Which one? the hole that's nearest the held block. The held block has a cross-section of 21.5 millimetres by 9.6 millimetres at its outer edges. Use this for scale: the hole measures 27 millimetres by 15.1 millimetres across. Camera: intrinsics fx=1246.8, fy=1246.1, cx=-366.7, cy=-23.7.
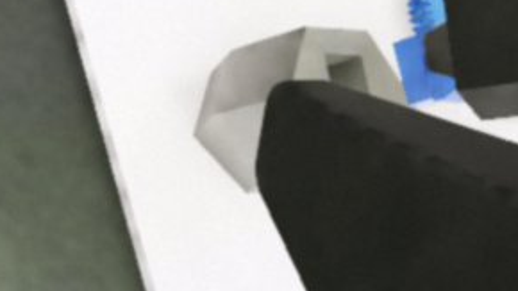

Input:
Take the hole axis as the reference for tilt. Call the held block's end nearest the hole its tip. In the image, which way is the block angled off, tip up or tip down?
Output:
Tip down

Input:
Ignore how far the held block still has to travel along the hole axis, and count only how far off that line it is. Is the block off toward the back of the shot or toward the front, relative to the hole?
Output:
Toward the back

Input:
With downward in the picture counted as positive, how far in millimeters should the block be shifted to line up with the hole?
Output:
+2 mm

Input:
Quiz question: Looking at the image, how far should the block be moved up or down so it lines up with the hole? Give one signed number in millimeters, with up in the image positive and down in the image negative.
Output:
-2 mm
